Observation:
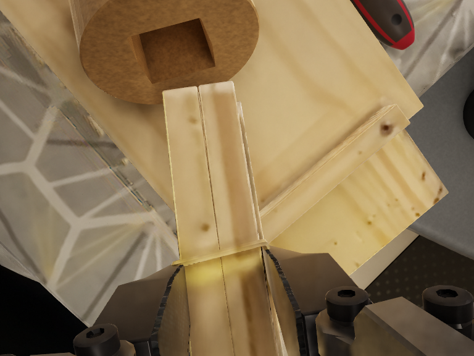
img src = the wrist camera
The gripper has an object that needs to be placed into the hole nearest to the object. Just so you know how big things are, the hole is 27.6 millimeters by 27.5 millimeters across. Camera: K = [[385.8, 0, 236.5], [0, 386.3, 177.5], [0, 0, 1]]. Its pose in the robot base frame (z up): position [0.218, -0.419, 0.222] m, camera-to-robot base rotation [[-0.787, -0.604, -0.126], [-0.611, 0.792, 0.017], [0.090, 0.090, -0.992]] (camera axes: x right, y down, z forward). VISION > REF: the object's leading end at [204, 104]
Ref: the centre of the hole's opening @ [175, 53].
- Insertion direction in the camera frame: [-0.29, -0.90, 0.33]
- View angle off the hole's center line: 51.4 degrees
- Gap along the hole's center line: 20.3 mm
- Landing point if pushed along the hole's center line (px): [190, 58]
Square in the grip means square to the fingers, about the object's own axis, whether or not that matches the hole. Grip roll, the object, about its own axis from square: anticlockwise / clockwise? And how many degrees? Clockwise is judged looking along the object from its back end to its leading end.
0.2 degrees clockwise
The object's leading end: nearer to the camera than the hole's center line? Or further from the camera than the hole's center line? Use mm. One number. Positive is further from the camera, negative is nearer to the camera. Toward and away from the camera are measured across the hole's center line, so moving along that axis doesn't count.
5.3
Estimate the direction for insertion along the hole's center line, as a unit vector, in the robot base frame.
[0.73, -0.53, -0.43]
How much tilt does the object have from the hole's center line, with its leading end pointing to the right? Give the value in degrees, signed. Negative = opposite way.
8.2
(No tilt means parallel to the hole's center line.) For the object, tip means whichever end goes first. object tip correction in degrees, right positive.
-8.2
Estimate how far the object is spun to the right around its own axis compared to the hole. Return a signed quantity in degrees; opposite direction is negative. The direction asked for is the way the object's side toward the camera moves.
0.9
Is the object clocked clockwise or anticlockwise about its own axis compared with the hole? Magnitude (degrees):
0.9 degrees clockwise
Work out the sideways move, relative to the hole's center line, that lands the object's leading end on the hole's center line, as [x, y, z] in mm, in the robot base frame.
[4.7, 2.6, 4.7]
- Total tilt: 8.2 degrees
